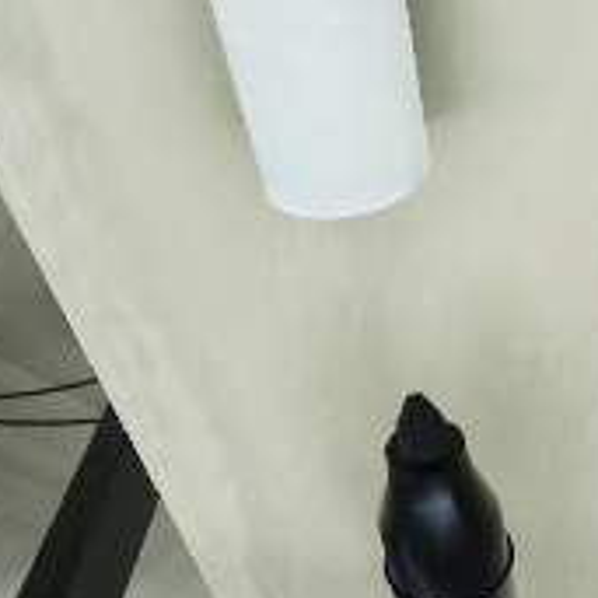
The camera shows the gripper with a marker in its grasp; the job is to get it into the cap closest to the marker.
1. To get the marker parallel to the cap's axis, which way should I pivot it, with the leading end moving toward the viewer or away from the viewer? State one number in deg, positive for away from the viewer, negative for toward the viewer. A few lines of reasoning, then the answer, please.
Leading end at [414, 395]
20 mm back along its center line: [443, 535]
If it were straight, that would be at [440, 524]
The difference has a component of 12.3 px toward the viewer
At about 7.43 px/mm, that's 12.3 / 7.43 = 1.7 mm
Its tail end leans asin(1.7 / 20) = 5° that way, so its leading end points away from the viewer
Answer: -5
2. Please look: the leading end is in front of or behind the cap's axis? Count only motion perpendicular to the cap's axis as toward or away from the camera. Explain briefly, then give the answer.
Leading end at [414, 395], cap at [347, 172]
Gap along the axis ≈ 18.4 mm
Pushed straight in, it lands at [381, 228]
Its miss has a component of 61.8 px toward the viewer
Scale that way ≈ 6.22 px/mm
Offset = 61.8 / 6.22 = 9.9 mm
Answer: In front
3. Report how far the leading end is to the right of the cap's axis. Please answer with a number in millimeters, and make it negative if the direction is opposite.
+1.7
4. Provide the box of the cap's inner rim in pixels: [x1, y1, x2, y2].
[268, 133, 427, 217]
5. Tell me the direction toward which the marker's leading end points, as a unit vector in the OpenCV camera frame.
[-0.15, -0.77, -0.62]
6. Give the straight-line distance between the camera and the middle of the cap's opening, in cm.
7.4 cm
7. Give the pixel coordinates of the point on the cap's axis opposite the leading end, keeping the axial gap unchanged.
[383, 333]
